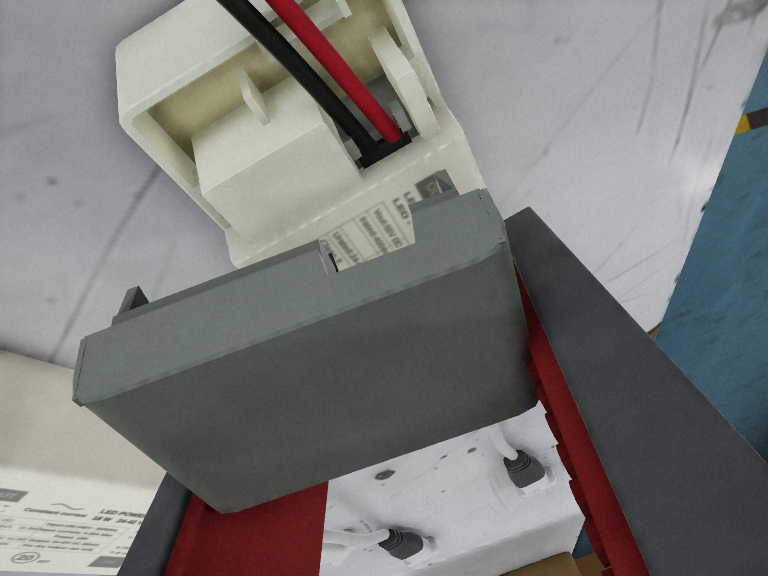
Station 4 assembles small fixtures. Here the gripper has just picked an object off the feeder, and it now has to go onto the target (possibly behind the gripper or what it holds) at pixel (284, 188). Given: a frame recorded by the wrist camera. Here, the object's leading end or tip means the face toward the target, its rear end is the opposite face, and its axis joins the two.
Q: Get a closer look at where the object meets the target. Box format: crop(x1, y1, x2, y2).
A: crop(10, 50, 480, 520)
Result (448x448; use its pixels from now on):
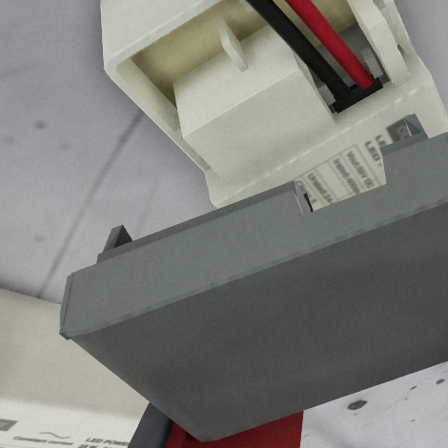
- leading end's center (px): [295, 231]
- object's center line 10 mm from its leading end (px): [306, 293]
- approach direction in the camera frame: [-0.30, -0.71, 0.63]
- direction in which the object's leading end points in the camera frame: [-0.19, -0.69, 0.70]
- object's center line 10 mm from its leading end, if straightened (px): [317, 295]
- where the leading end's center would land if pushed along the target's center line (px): [259, 118]
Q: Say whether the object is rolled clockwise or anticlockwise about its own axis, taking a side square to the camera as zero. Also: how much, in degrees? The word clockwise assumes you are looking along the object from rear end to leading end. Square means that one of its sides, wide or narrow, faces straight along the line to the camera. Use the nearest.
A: 15° anticlockwise
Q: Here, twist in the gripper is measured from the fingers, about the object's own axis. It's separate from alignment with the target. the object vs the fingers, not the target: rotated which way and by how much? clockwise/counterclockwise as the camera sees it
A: clockwise, 14°
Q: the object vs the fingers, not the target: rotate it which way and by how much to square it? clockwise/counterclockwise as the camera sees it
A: counterclockwise, 14°
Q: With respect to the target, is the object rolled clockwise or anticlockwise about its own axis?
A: clockwise
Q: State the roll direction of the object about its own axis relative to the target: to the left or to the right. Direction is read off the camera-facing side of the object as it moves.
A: right
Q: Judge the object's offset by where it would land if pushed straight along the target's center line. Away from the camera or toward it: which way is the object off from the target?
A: toward
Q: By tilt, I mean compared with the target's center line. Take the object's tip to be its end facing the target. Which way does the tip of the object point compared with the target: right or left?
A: Right
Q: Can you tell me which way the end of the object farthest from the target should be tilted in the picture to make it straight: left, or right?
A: Right
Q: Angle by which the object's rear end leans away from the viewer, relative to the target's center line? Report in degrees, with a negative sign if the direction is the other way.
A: -5
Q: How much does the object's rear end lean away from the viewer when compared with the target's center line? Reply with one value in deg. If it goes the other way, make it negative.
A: -5
